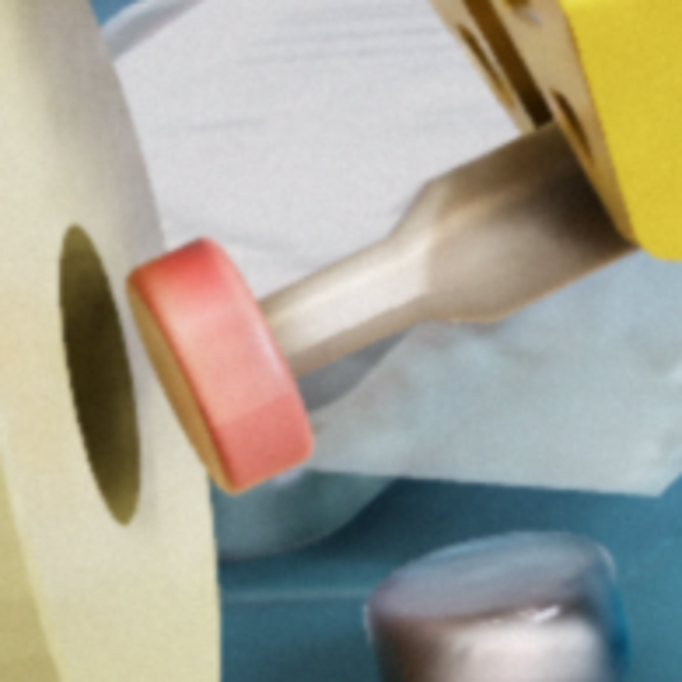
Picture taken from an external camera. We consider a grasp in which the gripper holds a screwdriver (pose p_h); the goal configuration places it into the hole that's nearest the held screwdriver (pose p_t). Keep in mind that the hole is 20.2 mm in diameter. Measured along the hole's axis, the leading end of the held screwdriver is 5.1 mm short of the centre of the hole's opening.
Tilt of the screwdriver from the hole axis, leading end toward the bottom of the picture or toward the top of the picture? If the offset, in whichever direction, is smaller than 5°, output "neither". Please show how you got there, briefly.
Leading end at x=174, y=386
30 mm back along its center line: x=581, y=194
If it were straight, that would be at x=619, y=307
The difference has a component of 119.2 px toward the top of the picture
At about 15.22 px/mm, that's 119.2 / 15.22 = 7.8 mm
Its rear end leans asin(7.8 / 30) = 15° that way, so its leading end points toward the bottom of the picture
So: Down
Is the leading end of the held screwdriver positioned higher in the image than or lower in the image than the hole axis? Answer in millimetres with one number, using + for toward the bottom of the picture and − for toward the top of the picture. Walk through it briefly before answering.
Leading end at x=174, y=386, hole at x=100, y=375
Gap along the axis ≈ 5.1 mm
Pushed straight in, it lands at x=99, y=399
Its miss has a component of 24.2 px toward the bottom of the picture
Scale that way ≈ 15.17 px/mm
Offset = 24.2 / 15.17 = 1.6 mm
So: 1.6
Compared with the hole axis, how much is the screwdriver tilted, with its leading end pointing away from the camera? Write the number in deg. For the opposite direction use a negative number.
-18
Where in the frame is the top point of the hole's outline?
x=73, y=223
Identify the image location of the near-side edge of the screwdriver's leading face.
x=184, y=374
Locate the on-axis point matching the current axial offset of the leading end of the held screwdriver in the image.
x=175, y=361
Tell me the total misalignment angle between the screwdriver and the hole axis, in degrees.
23
